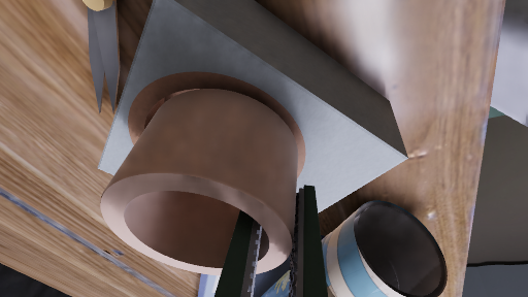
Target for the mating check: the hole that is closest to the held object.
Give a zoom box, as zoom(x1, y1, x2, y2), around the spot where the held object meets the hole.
zoom(80, 0, 370, 290)
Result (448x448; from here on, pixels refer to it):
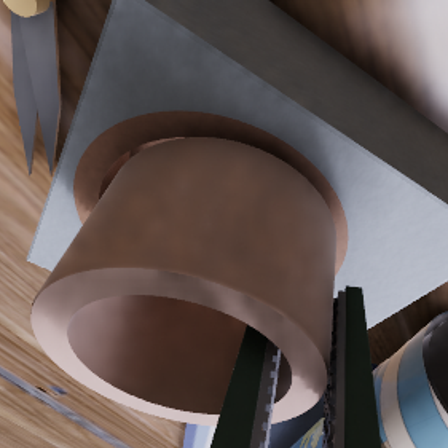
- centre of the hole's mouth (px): [210, 234]
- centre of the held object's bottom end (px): [222, 234]
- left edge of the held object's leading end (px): [109, 197]
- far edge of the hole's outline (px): [191, 294]
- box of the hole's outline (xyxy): [98, 138, 322, 301]
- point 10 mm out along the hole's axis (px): [203, 254]
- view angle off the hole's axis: 48°
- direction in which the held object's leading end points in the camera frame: [0.13, -0.69, 0.71]

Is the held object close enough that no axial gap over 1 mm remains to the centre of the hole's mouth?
no
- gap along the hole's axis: 4 mm
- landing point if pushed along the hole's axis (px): [225, 226]

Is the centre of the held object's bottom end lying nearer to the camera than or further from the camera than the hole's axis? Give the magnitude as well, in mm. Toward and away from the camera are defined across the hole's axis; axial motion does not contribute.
6 mm nearer

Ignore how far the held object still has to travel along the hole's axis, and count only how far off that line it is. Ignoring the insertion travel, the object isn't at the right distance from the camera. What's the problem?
It's too close to the camera.

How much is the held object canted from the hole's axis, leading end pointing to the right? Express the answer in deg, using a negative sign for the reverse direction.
0
